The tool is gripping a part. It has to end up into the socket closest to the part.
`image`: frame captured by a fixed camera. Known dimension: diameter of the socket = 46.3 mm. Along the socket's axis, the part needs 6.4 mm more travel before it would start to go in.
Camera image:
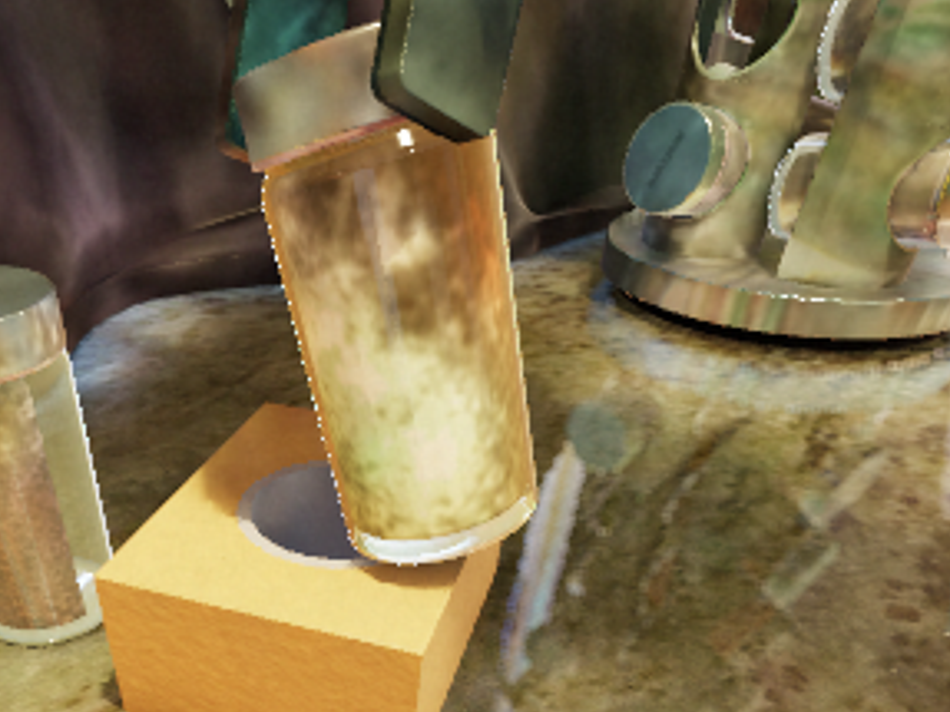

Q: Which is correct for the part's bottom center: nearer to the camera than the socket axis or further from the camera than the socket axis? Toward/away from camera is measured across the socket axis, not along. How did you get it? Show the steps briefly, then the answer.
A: Bottom at [442, 524], socket at [339, 508]
Gap along the axis ≈ 6.4 mm
Pushed straight in, it lands at [440, 547]
Its miss has a component of 34.1 px nearer to the camera
Scale that way ≈ 2.15 px/mm
Offset = 34.1 / 2.15 = 15.9 mm
=> Nearer

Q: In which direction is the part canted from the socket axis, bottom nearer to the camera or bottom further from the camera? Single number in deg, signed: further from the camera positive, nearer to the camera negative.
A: -9

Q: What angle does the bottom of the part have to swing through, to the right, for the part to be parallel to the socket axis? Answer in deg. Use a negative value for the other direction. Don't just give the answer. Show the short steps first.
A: Bottom at [442, 524]
50 mm back along its center line: [399, 297]
If it were straight, that would be at [469, 298]
The difference has a component of 68.8 px to the left
At about 5.08 px/mm, that's 68.8 / 5.08 = 13.5 mm
Its back end leans asin(13.5 / 50) = 16° that way, so its bottom points to the right
=> -16

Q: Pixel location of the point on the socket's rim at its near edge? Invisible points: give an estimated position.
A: [332, 559]

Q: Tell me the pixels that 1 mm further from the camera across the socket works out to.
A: 2.0
